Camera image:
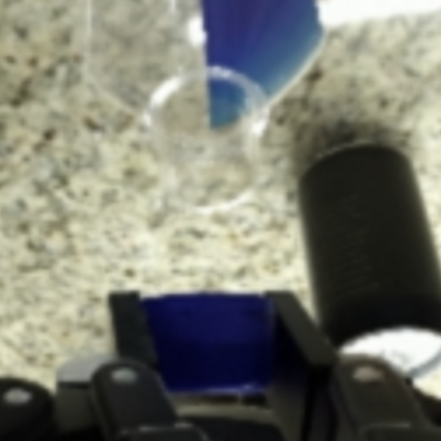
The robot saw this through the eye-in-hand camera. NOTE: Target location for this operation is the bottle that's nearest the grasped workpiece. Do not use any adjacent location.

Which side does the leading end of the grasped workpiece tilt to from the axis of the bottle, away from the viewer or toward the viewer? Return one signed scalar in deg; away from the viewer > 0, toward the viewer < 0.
-26

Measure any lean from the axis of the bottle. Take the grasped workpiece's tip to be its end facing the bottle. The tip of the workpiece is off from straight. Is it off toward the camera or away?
toward

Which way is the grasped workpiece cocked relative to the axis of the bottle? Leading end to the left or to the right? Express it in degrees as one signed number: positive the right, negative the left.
2

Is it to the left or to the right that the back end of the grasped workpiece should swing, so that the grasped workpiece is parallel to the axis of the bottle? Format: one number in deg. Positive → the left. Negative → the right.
-2

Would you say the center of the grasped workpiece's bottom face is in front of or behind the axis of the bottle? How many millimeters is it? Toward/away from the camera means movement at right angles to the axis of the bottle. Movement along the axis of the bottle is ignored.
2 mm in front

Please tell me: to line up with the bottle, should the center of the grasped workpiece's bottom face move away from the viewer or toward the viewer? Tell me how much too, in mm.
2 mm away

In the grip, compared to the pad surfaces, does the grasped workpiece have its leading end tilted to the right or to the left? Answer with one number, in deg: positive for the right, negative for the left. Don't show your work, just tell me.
0
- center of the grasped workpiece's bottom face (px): (202, 301)
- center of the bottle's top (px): (209, 178)
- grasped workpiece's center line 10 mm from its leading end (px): (203, 346)
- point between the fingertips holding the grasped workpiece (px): (194, 328)
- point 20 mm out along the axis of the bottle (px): (213, 241)
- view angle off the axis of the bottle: 47°
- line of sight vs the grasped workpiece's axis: 83°
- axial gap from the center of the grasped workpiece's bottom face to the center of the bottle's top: 38 mm
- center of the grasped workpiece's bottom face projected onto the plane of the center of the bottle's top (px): (195, 174)
